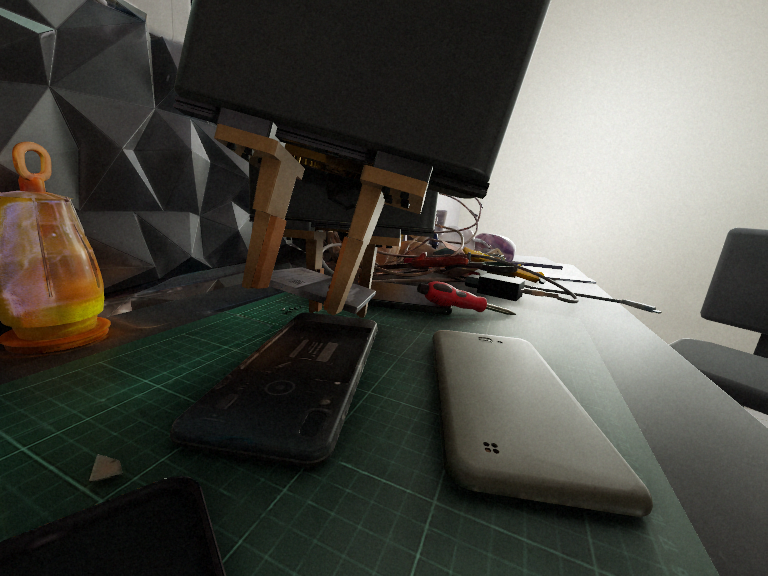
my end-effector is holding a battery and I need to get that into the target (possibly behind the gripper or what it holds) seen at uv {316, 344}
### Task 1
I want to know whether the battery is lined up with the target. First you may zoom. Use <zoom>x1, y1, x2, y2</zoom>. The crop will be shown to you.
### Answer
<zoom>150, 170, 430, 450</zoom>
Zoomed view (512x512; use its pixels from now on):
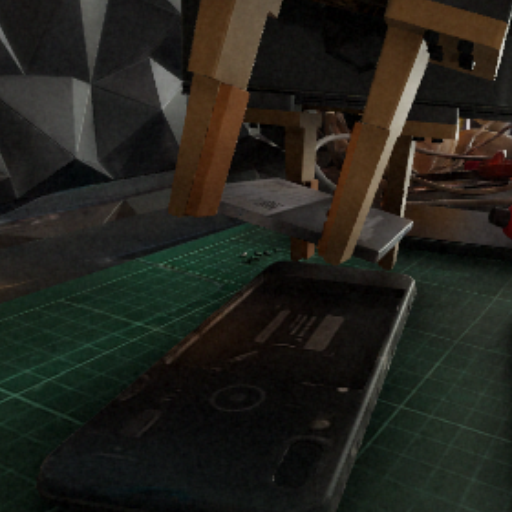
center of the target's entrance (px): (303, 319)
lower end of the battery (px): (315, 217)
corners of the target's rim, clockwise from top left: (159, 363), (263, 272), (406, 289), (363, 390)
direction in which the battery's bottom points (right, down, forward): [-0.29, 0.95, 0.13]
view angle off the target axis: 65.0°
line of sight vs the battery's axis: 79.3°
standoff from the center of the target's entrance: 38.5 mm
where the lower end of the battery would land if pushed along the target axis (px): (312, 320)

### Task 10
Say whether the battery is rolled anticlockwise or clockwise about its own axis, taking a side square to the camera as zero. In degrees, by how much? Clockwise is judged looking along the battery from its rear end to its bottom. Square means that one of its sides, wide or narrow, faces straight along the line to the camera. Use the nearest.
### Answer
clockwise, 14.1°

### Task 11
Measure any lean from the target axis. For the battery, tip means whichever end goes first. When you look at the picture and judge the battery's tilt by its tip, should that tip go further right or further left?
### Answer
The tip should go further right.

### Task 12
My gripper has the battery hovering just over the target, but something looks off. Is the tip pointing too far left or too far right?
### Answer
Too far left.

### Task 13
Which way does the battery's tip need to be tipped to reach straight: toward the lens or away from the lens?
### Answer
Away from the lens, by 4.3°.

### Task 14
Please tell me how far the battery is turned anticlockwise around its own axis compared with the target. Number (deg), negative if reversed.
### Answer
-0.6
